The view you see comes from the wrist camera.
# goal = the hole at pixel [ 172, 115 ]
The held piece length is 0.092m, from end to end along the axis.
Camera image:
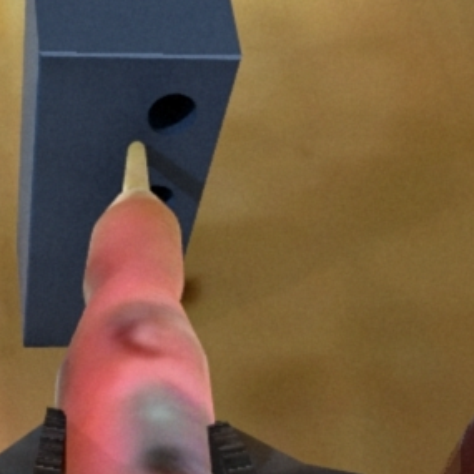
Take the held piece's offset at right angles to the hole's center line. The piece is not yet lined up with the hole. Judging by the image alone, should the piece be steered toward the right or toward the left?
Toward the right
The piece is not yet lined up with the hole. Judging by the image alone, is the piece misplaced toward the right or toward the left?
Toward the left
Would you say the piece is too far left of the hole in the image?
Yes
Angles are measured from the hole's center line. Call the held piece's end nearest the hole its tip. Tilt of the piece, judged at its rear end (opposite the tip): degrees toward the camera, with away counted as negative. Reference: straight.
15°
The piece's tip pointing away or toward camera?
away
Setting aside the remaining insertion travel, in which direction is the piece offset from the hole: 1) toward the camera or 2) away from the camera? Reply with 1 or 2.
2
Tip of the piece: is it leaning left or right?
Right.
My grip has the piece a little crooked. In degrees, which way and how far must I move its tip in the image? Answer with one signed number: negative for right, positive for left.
3°
